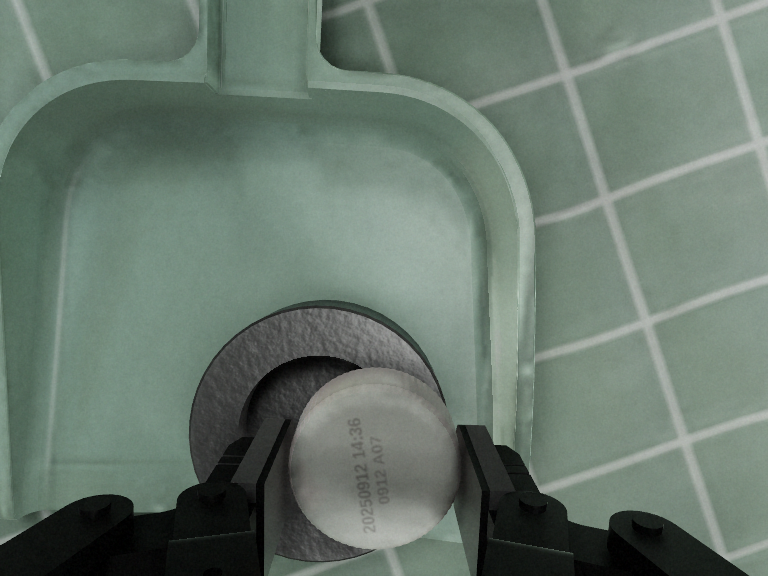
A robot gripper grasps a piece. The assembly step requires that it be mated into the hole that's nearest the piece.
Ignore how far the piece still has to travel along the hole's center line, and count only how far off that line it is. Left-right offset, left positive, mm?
-15.0 mm
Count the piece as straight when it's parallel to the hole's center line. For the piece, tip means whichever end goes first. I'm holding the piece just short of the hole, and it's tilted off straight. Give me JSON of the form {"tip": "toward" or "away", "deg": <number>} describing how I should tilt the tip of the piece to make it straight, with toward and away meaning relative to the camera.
{"tip": "away", "deg": 5.4}
